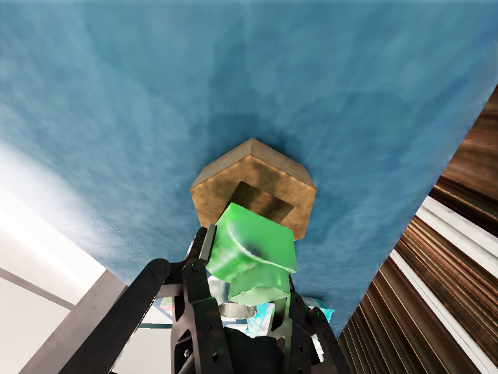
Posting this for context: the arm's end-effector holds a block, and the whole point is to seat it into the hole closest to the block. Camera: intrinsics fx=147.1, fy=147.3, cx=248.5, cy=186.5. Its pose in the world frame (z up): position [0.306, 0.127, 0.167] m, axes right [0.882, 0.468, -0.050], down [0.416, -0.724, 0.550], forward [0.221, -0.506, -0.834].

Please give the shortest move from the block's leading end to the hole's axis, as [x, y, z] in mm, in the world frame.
[4.2, 5.3, 0.0]

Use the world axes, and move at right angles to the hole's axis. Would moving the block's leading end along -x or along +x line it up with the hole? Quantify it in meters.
0.0042 m +x

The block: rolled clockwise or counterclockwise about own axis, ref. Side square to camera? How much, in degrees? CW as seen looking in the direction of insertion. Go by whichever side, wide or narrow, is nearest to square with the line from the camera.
24.9° clockwise

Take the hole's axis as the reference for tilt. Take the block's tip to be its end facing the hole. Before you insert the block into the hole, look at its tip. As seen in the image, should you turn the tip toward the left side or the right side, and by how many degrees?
The left side, 3.0 degrees

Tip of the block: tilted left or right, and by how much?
Right by 3.0°

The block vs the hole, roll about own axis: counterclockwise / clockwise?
clockwise

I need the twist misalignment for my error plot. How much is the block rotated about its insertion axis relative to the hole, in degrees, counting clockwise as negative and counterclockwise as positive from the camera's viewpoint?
-2.9°

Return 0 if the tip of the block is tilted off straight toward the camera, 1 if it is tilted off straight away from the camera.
0

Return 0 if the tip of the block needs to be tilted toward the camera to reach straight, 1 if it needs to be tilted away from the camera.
1

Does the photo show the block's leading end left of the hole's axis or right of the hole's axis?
left

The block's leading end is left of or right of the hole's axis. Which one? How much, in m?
0.0060 m left

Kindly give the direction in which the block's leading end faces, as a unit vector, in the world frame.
[-0.01, 0.13, -0.99]

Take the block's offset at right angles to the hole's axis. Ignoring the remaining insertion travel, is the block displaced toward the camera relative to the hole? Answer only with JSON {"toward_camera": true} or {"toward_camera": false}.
{"toward_camera": false}
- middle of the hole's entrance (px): (252, 216)
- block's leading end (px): (245, 233)
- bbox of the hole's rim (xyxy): [214, 180, 295, 242]
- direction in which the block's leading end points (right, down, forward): [0.11, -0.64, 0.76]
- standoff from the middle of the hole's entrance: 0.0216 m
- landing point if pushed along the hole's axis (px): (246, 217)
